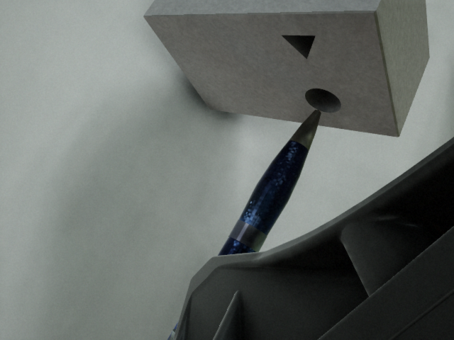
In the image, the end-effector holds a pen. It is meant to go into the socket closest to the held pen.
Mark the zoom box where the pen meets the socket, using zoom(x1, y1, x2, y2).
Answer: zoom(250, 60, 400, 210)
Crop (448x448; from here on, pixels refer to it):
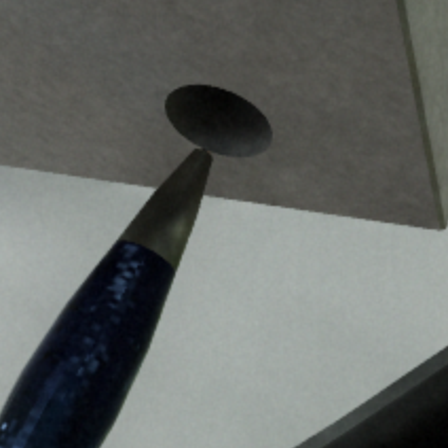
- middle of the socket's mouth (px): (217, 122)
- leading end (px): (203, 154)
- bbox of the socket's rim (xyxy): [165, 84, 272, 157]
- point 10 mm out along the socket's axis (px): (184, 192)
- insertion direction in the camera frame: [0.44, -0.84, 0.32]
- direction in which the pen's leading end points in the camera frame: [0.50, -0.84, 0.20]
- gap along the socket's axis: 4 mm
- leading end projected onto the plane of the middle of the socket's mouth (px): (217, 123)
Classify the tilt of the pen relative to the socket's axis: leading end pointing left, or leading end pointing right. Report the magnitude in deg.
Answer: right, 4°
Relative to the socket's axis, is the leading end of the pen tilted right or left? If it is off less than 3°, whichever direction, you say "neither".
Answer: right
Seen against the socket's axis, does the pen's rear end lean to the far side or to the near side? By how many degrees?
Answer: far side, 7°
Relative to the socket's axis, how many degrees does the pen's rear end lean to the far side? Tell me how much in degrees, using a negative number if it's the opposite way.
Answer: 7
